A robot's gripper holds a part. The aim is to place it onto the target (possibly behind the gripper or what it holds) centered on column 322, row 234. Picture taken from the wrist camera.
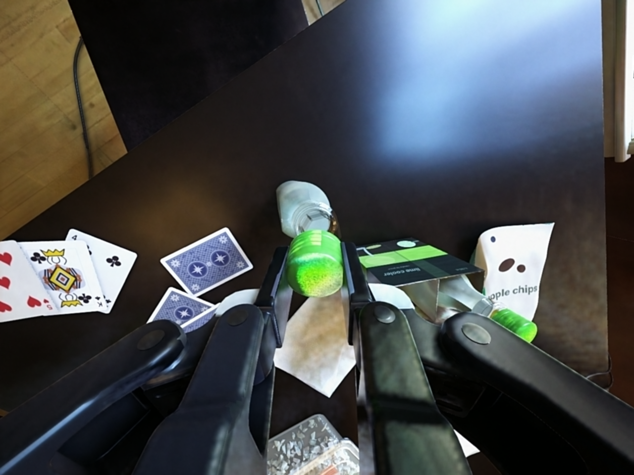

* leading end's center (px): (316, 252)
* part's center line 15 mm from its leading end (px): (314, 273)
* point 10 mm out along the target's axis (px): (327, 240)
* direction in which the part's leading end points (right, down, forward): [0.04, -0.54, 0.84]
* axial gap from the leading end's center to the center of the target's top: 6.3 mm
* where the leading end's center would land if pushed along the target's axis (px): (313, 247)
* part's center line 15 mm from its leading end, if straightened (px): (323, 265)
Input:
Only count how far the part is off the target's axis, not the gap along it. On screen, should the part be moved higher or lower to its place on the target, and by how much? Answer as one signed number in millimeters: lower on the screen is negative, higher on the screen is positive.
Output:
+6.6 mm
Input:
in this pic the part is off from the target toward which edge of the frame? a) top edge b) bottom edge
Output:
b
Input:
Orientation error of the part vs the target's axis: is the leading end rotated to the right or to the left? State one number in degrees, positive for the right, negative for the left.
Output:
14
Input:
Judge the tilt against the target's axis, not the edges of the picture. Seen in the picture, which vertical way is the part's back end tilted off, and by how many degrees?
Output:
Down, 16°
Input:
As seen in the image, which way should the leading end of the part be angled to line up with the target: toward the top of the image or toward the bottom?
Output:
bottom
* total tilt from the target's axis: 21°
